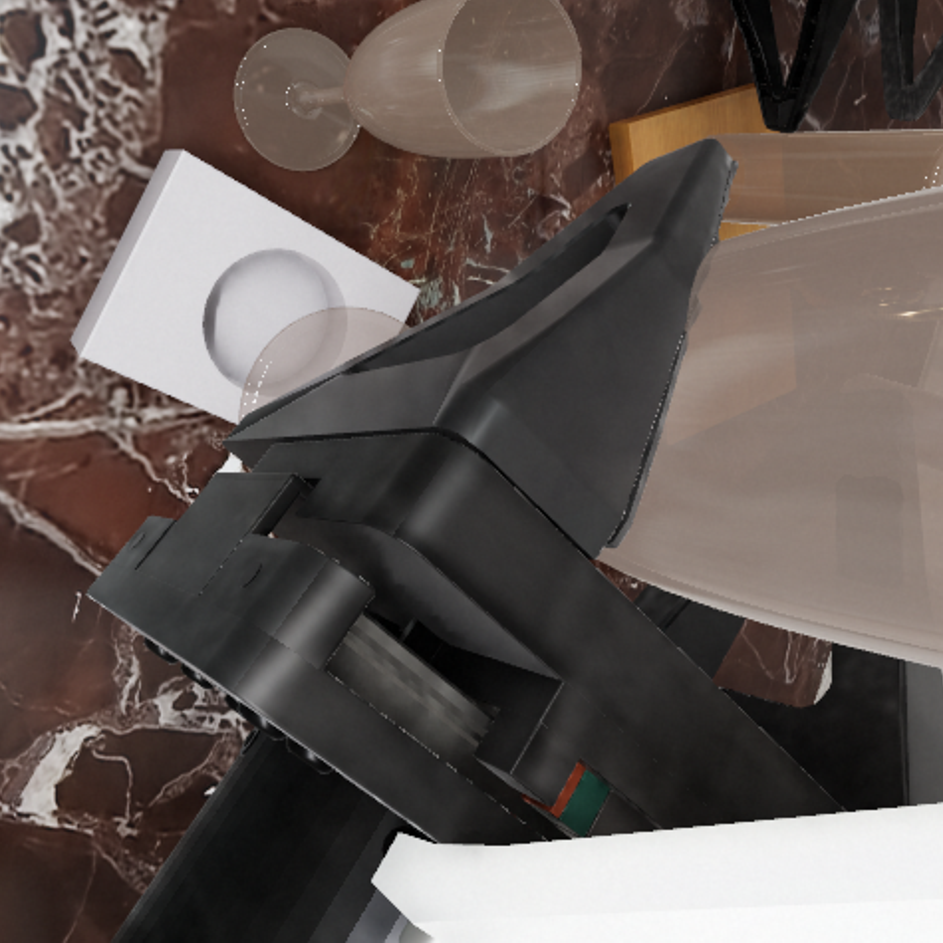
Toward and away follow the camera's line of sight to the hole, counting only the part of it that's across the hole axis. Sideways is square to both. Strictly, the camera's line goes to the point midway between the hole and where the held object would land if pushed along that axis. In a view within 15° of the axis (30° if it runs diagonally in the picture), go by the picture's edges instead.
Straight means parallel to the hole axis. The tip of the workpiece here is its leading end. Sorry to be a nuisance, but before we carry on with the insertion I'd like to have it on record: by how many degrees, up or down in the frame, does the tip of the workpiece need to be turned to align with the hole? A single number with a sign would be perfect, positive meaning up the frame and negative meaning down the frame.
+12°

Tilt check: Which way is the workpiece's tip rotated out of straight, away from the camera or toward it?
The tip is rotated 8° away from the camera.

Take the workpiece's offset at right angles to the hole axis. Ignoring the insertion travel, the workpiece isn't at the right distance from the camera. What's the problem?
It's too close to the camera.

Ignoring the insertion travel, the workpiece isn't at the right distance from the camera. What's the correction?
Move it farther from the camera.
